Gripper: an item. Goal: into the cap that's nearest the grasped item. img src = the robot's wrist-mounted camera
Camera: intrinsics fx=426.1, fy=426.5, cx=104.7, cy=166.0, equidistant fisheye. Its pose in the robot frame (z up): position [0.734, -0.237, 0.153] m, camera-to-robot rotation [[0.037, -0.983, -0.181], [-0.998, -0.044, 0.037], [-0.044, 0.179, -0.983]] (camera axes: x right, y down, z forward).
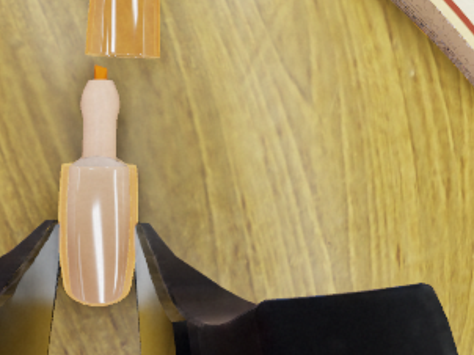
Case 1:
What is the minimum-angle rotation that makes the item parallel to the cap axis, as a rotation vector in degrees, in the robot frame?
[0, -5, -1]
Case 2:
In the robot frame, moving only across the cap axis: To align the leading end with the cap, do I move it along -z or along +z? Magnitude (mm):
Unclear from this view: probably between 11.0 mm -z and 18.0 mm +z. I'd look again from closer, or from another side.
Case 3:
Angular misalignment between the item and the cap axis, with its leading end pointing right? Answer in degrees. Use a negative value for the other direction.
-1
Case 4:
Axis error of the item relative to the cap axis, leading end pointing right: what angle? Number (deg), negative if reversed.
-1
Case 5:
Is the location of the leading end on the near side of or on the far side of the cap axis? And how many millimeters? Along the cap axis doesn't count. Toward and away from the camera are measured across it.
Unclear from this view: probably between 5.0 mm to the near side and 23.0 mm to the far side. I'd look again from closer, or from another side.
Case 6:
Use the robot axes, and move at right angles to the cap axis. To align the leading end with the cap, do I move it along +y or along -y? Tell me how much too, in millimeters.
7.0 mm -y
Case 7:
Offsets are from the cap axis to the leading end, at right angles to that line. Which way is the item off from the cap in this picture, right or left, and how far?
Left, 7.1 mm
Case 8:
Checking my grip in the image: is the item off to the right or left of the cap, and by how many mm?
Left, 7.1 mm
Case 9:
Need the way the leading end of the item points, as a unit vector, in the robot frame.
[1.00, 0.02, -0.09]
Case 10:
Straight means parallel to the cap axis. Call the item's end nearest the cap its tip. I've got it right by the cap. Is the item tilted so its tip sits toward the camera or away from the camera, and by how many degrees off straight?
Tip away from the camera, 5°
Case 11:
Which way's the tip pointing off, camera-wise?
Away from the camera.
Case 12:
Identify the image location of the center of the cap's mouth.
(122, 55)
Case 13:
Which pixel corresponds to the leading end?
(100, 64)
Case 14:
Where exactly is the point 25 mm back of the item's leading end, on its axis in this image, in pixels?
(99, 139)
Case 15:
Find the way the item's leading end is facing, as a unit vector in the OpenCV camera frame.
[0.02, -1.00, -0.09]
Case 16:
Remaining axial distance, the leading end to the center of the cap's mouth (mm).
3.4 mm
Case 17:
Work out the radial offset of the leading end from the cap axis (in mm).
7.1
